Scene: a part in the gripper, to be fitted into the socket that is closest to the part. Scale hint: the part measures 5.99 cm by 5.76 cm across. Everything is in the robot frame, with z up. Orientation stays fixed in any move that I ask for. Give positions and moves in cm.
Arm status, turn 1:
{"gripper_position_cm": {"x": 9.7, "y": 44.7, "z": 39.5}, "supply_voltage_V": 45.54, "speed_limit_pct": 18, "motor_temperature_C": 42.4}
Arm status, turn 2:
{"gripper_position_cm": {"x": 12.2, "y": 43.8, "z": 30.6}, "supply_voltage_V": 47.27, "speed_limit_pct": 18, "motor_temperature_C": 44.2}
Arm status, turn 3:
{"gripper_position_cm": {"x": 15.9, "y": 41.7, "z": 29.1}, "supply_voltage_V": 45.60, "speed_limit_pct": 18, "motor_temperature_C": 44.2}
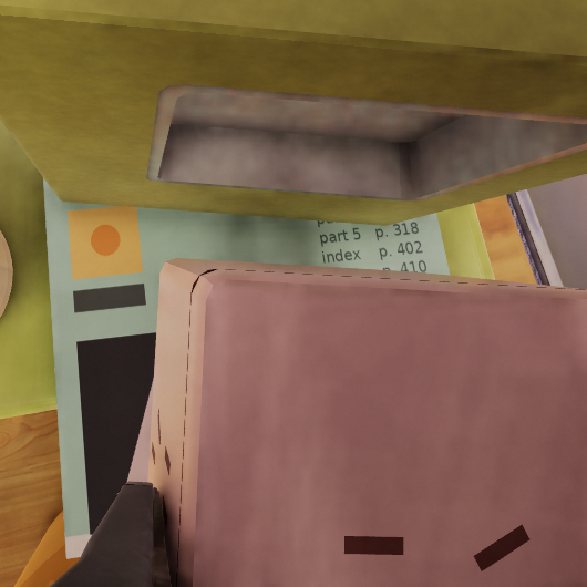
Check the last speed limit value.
18%

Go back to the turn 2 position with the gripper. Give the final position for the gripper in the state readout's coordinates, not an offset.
{"x": 12.2, "y": 43.8, "z": 30.6}
